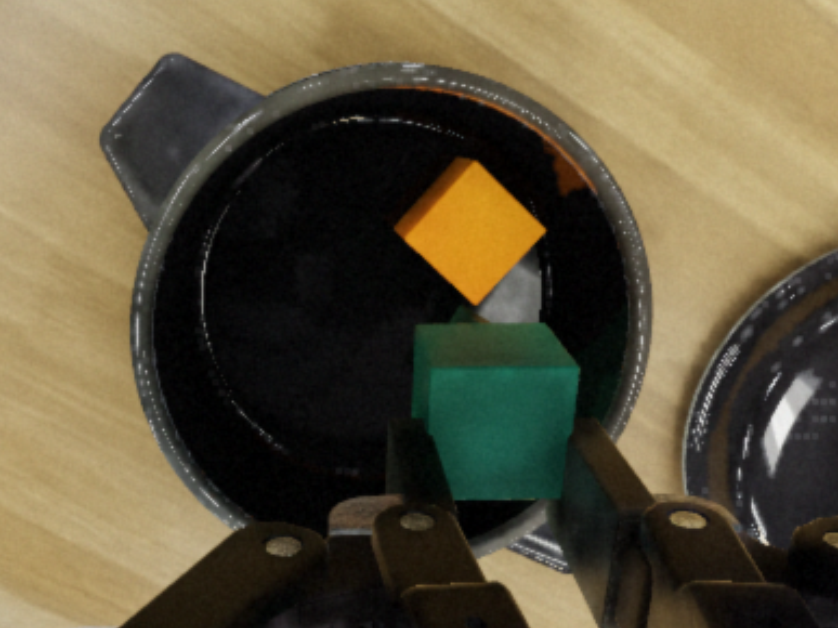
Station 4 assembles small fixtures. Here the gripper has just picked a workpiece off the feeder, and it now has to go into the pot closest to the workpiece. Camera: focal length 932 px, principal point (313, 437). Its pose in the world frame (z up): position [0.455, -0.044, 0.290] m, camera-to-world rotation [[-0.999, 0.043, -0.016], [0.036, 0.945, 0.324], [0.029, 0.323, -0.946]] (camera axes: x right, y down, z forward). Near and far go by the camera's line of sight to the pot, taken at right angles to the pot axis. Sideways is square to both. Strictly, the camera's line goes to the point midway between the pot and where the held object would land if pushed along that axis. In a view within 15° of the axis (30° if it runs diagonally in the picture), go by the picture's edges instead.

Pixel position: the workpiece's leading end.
(476, 384)
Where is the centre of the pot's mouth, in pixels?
(394, 345)
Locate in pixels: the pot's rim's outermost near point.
(260, 127)
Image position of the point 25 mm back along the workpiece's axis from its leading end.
(499, 435)
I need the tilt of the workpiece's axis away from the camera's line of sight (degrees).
23°
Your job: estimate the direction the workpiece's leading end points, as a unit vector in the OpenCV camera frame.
[0.00, -0.41, 0.91]
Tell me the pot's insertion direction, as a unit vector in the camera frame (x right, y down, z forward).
[-0.03, -0.32, 0.95]
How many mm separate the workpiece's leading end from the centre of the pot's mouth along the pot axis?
Unclear when looking along the axis: about 28 to 51 mm. A look from the side would help.
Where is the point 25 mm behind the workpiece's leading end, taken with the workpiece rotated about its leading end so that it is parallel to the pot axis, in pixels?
(504, 422)
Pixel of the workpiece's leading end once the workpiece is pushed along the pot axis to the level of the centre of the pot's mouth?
(446, 343)
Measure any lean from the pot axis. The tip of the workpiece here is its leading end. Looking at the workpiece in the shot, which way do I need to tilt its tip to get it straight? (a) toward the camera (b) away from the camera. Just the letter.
b
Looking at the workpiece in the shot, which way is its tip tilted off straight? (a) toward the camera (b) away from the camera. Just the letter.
a
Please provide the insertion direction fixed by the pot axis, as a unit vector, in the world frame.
[0.00, 0.00, -1.00]
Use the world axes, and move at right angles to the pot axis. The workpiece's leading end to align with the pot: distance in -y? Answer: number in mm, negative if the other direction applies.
0
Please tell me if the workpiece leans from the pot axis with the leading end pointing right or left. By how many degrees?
Right, 4°
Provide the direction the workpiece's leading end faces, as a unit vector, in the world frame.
[-0.03, -0.09, -1.00]
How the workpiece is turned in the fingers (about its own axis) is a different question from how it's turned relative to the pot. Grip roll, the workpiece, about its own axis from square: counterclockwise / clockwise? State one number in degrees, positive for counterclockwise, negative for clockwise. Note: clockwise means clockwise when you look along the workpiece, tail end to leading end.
1
